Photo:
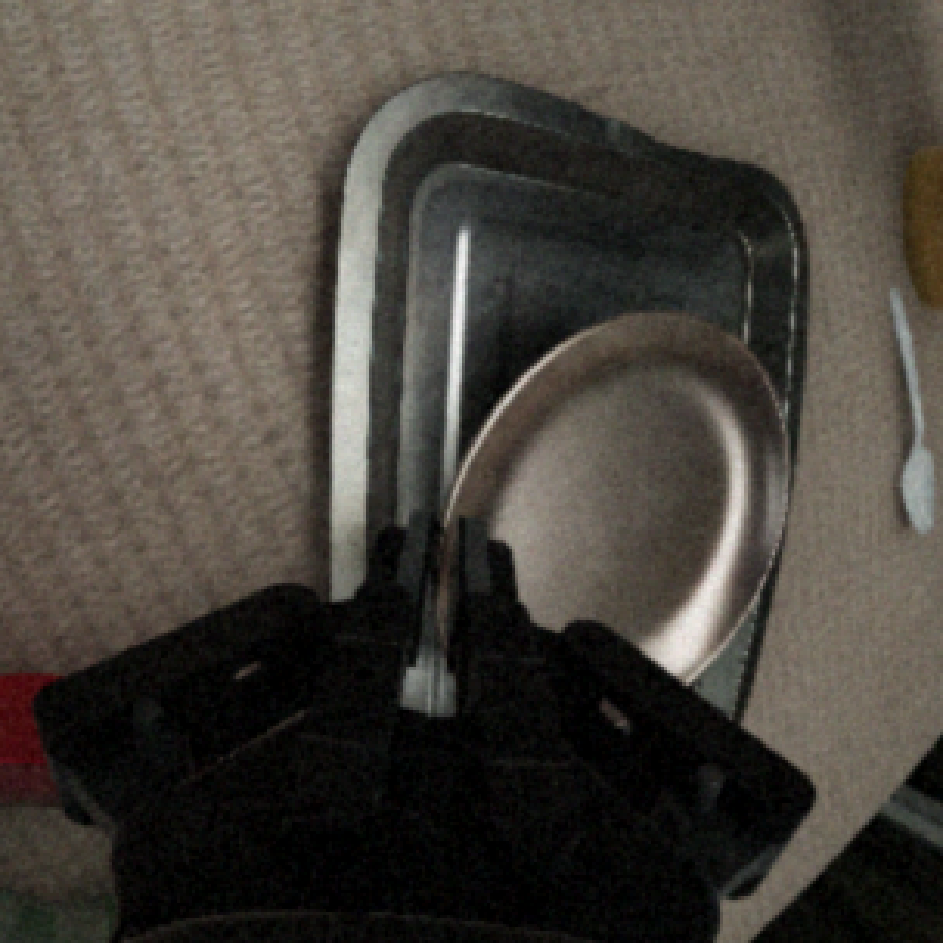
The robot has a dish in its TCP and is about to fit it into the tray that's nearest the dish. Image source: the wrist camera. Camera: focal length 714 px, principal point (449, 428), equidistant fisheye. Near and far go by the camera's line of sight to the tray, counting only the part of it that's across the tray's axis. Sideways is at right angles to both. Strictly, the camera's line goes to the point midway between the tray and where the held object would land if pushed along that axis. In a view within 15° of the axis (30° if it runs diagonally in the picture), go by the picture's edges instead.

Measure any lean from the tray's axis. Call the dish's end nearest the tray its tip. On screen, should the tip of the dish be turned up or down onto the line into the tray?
down
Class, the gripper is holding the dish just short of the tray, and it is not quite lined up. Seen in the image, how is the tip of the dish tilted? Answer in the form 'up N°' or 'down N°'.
up 4°
